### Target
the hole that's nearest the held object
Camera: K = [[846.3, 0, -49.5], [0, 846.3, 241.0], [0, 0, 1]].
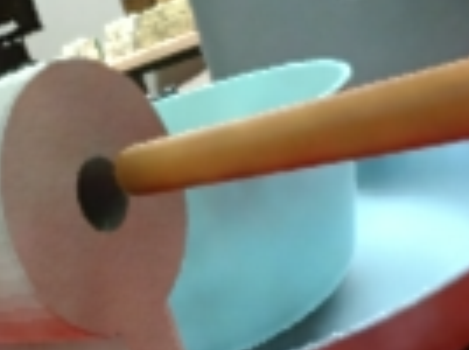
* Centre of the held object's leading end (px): x=126, y=173
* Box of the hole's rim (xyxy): [76, 155, 128, 233]
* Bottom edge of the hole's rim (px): x=111, y=232
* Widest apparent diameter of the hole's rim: 78 px
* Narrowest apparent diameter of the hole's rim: 51 px
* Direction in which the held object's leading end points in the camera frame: [-0.63, 0.11, 0.77]
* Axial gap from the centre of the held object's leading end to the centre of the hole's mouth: 2.4 mm
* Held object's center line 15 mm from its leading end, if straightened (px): x=261, y=143
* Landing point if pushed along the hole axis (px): x=108, y=178

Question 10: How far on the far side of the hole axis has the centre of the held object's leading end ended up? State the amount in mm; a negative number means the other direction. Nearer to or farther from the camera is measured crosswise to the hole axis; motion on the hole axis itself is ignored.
1.3

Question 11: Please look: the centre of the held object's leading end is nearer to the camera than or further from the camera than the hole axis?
Further

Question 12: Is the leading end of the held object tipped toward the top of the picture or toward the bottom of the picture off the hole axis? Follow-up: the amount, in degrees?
1° up

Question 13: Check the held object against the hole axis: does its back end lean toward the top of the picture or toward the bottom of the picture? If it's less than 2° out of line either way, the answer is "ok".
ok
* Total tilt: 1°
